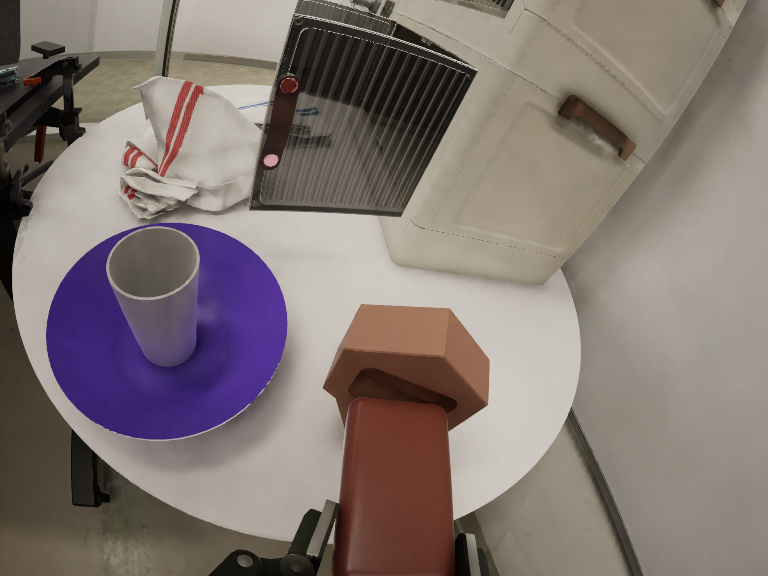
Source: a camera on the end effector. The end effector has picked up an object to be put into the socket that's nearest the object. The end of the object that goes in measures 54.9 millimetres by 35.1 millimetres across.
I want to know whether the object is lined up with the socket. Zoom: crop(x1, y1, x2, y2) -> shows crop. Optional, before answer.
crop(240, 246, 570, 576)
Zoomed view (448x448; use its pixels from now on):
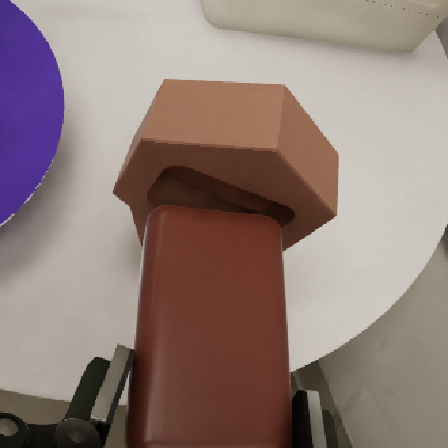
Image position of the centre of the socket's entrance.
[219, 207]
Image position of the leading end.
[210, 223]
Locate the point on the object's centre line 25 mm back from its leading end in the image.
[209, 277]
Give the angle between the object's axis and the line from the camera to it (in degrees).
61.7
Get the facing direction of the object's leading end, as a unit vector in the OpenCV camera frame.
[0.04, -0.66, 0.75]
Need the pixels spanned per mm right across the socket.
2.3
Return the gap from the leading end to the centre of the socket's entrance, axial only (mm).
8
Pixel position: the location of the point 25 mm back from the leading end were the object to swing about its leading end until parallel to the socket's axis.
[198, 276]
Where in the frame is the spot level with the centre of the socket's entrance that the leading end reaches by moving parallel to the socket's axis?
[214, 208]
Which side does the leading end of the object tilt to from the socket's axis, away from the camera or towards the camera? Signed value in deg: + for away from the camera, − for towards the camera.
1.2
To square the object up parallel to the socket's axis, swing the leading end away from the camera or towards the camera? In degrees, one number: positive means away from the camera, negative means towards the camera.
-1.2
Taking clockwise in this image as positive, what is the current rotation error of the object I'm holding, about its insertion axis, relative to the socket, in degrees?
-12.0°
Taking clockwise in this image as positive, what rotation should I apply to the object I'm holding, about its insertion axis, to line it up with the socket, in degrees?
+12.0°
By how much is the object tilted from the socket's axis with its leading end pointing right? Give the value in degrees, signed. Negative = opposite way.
-10.3
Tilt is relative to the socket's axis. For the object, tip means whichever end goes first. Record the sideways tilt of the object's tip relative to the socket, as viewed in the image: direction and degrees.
Left, 10.3°
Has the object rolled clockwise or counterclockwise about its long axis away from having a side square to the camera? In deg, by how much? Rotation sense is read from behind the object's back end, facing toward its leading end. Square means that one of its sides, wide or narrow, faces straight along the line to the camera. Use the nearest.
10.7 deg clockwise
